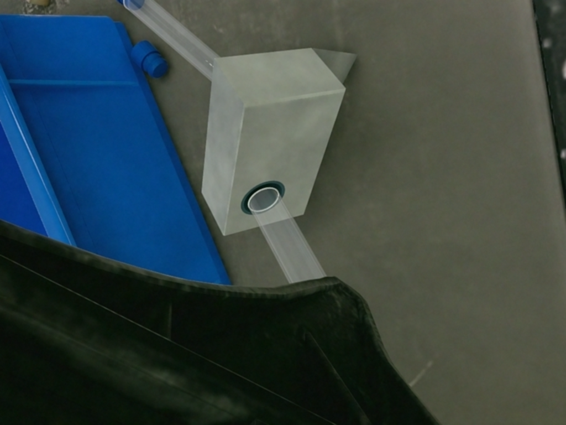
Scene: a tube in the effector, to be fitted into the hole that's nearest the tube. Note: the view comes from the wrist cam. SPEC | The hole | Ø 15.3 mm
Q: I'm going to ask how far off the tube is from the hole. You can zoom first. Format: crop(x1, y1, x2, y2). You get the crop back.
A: crop(210, 180, 340, 310)
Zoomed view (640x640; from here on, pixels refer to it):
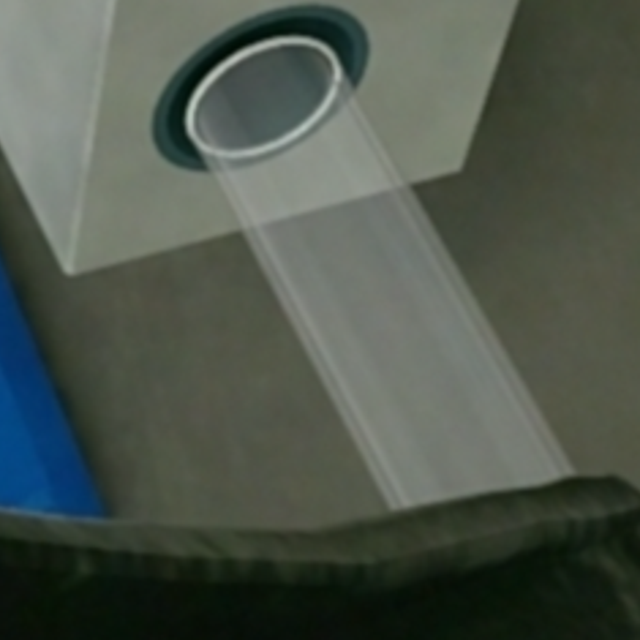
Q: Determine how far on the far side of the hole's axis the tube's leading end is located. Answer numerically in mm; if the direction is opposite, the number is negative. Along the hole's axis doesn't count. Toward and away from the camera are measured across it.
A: -0.4
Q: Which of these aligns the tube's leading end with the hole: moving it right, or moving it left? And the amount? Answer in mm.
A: 0.1 mm right
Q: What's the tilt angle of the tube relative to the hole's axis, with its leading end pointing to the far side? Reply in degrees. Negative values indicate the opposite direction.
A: +3
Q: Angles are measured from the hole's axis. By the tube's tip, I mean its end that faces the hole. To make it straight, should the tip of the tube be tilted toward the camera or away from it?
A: The tip should be tilted 3° toward the camera.
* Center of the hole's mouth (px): (261, 90)
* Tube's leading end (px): (263, 96)
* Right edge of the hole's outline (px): (351, 38)
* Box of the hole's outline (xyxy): [166, 16, 354, 161]
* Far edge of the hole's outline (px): (290, 139)
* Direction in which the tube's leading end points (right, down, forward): [-0.41, -0.72, 0.56]
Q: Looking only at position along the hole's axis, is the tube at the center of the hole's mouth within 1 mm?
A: Yes
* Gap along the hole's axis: 0.8 mm
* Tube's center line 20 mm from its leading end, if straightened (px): (385, 303)
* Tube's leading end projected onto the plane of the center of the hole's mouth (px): (258, 88)
